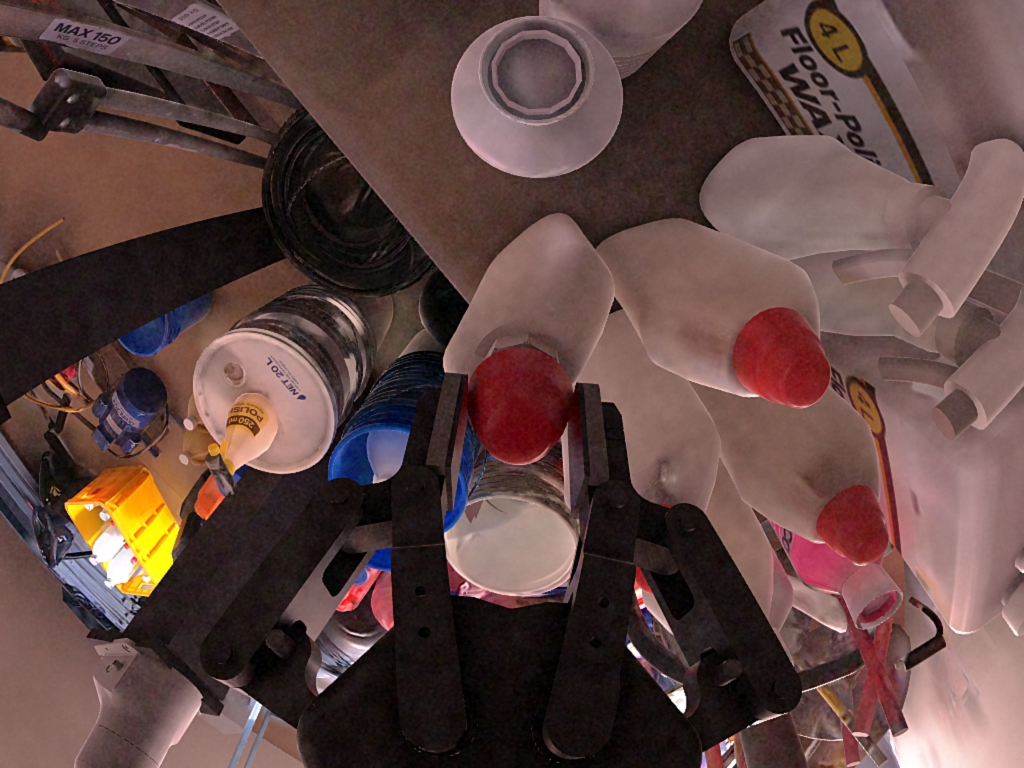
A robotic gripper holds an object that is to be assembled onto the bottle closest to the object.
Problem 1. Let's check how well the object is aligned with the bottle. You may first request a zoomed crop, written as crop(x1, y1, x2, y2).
crop(410, 320, 590, 500)
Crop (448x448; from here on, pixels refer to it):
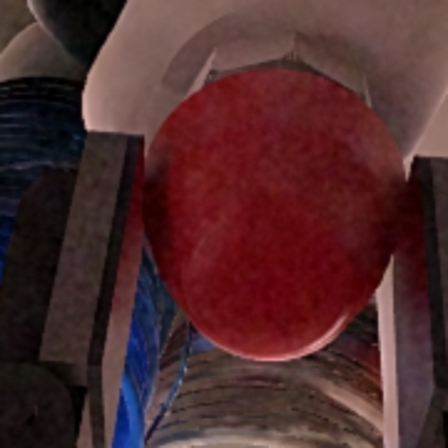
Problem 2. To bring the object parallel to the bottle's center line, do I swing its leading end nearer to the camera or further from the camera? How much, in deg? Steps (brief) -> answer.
Leading end at [273, 196]
20 mm back along its center line: [270, 255]
If it were straight, that would be at [267, 271]
The difference has a component of 15.7 px nearer to the camera
At about 7.53 px/mm, that's 15.7 / 7.53 = 2.1 mm
Its rear end leans asin(2.1 / 20) = 6° that way, so its leading end points further from the camera
=> 6° nearer
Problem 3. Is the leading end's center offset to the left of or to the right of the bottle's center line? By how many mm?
0.3 mm right
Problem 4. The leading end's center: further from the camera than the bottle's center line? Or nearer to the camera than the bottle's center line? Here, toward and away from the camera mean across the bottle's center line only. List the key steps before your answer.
Leading end at [273, 196], bottle at [274, 156]
Gap along the axis ≈ 4.5 mm
Pushed straight on, it lands at [274, 182]
Its miss has a component of 25.5 px further from the camera
Scale that way ≈ 6.82 px/mm
Offset = 25.5 / 6.82 = 3.7 mm
=> Further
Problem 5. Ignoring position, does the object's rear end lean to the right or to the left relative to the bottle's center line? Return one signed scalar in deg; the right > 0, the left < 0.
+1
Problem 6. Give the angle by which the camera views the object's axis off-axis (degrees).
20
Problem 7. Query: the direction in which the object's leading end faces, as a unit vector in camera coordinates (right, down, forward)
[0.03, -0.31, 0.95]
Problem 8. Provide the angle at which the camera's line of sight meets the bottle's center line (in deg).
24
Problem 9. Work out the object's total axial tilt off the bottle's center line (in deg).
6
